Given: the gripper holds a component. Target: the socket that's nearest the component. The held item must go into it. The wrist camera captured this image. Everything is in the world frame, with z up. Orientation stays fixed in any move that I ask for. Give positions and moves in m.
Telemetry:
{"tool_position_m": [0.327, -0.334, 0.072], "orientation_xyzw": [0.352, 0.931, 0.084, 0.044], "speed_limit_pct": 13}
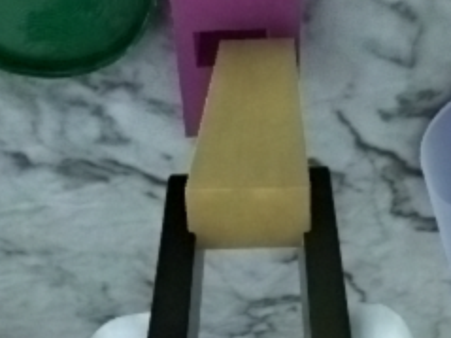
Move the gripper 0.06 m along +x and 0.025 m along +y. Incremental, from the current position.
[0.060, 0.025, 0.000]
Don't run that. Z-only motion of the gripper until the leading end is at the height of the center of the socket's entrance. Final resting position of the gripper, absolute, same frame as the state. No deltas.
[0.327, -0.334, 0.067]
